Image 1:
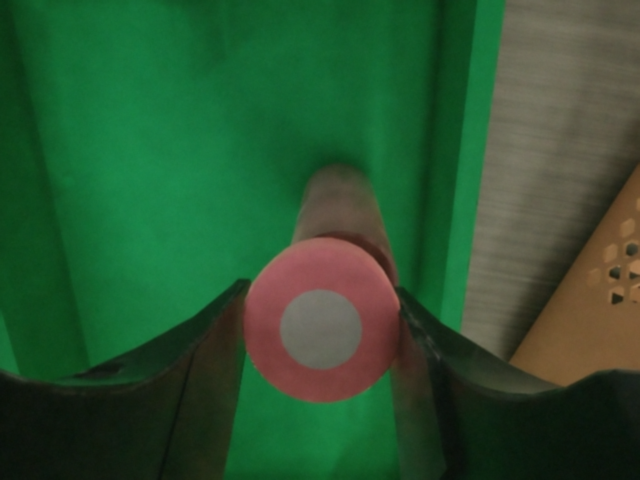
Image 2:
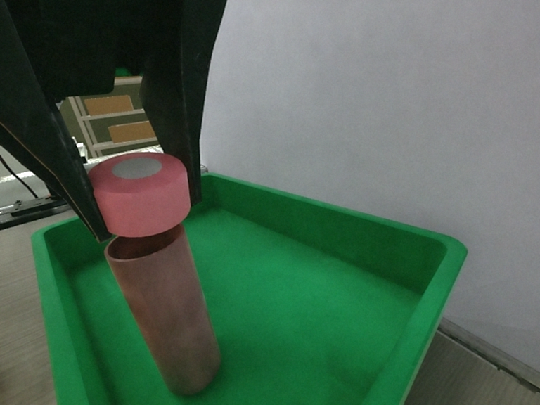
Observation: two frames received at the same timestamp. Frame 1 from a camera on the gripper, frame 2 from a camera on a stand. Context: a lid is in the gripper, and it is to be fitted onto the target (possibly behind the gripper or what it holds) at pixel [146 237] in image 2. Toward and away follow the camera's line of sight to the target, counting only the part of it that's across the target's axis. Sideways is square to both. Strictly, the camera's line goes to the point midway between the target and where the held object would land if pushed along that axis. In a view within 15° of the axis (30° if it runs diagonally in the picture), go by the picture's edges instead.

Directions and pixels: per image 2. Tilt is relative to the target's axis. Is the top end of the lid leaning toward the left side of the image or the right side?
Right side

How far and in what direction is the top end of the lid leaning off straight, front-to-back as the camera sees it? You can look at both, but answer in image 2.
15° toward the camera

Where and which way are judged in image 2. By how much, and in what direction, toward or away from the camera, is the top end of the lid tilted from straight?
15° toward the camera

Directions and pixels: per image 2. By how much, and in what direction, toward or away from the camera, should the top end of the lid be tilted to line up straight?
15° away from the camera

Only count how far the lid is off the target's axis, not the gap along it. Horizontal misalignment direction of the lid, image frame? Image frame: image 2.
right

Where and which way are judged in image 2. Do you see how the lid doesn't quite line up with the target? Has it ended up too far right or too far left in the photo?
It's ended up too far right.
